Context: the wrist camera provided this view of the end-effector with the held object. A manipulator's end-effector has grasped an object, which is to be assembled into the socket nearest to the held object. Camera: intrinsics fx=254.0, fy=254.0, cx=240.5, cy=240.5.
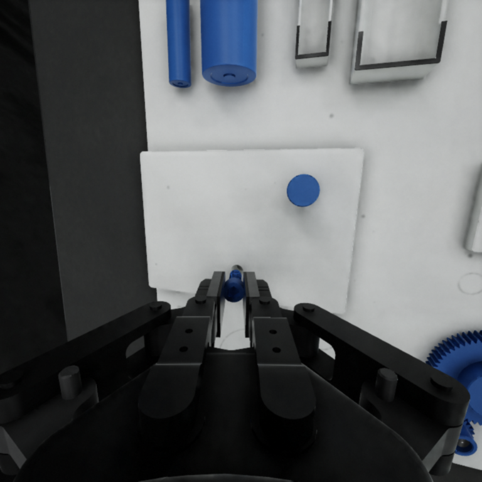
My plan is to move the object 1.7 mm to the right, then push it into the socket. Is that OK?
Not yet. That move goes the wrong way. Swing the object's tail end 14° to the left, pivoting on its leading end. Shift the object 1.7 mm to the left. Then guide it straight in.
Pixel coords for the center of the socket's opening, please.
[236, 270]
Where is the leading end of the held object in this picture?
[235, 275]
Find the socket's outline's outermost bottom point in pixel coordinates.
[237, 276]
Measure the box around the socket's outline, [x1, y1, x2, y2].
[231, 265, 242, 276]
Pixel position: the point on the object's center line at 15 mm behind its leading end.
[234, 283]
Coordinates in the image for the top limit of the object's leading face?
[235, 269]
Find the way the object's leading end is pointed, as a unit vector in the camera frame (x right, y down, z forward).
[0.02, -0.23, 0.97]
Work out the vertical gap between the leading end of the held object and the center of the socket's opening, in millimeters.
8.9
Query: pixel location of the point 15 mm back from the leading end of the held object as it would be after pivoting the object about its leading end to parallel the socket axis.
[228, 283]
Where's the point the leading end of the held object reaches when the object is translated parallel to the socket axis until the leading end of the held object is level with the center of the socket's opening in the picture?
[239, 271]
